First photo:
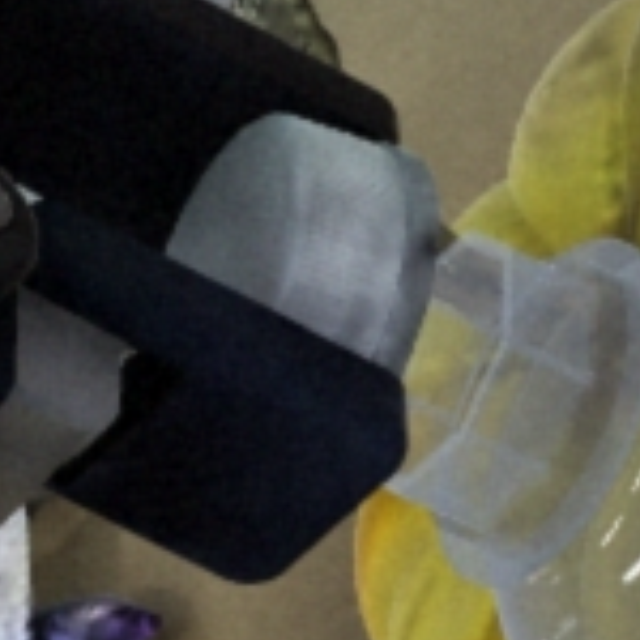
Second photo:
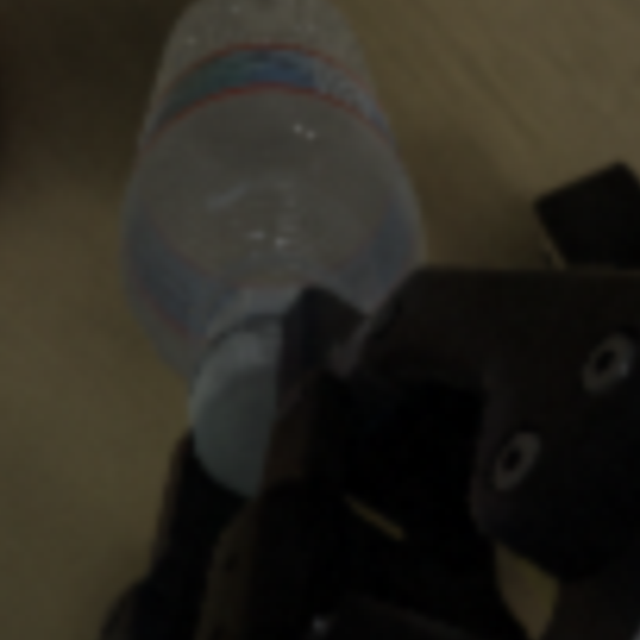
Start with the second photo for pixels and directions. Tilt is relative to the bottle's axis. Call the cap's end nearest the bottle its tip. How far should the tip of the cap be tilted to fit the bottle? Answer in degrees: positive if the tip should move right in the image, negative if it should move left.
+4°
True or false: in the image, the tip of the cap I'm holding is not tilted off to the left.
False
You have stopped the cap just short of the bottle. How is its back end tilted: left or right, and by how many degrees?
Right, 4°
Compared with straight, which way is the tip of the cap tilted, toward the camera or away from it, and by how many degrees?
Toward the camera, 2°
